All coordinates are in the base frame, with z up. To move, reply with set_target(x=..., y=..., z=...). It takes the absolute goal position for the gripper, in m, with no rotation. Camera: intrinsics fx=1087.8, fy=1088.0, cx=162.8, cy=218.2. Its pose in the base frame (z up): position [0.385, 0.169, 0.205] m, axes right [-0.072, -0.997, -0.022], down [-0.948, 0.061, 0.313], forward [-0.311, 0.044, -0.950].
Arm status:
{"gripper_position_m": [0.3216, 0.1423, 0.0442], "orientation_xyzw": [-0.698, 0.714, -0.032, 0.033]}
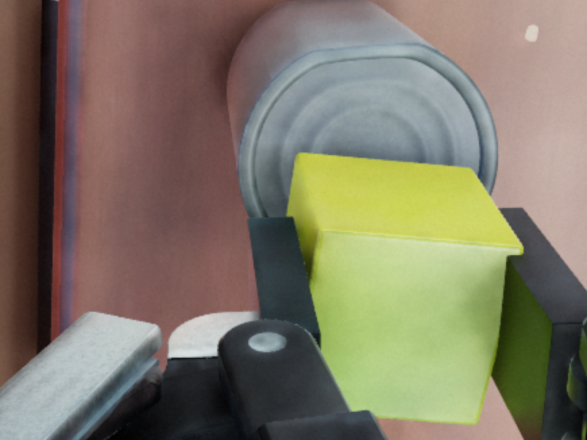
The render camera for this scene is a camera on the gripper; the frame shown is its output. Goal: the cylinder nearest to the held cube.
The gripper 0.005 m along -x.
set_target(x=0.3166, y=0.1423, z=0.0442)
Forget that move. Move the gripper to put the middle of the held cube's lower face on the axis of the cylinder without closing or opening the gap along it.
set_target(x=0.3337, y=0.1415, z=0.0442)
